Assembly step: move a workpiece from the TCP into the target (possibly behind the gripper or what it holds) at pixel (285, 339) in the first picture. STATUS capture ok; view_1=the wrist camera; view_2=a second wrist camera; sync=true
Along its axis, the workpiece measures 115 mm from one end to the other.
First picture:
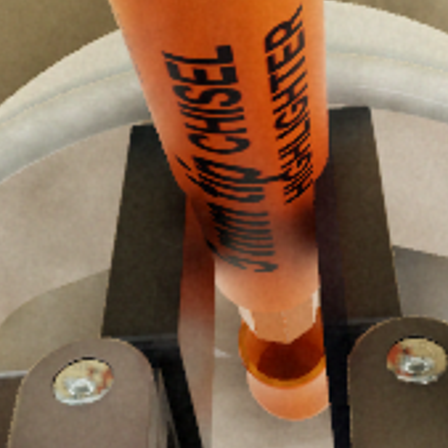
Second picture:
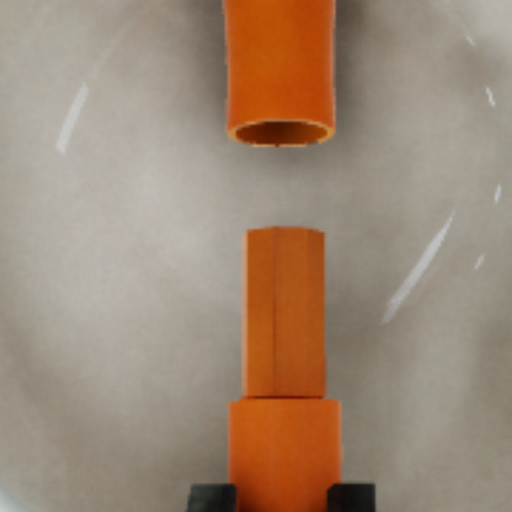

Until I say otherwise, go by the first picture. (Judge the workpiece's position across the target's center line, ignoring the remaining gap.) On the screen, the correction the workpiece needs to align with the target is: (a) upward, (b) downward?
(b) downward

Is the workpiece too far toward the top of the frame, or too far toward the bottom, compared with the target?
Too far toward the top
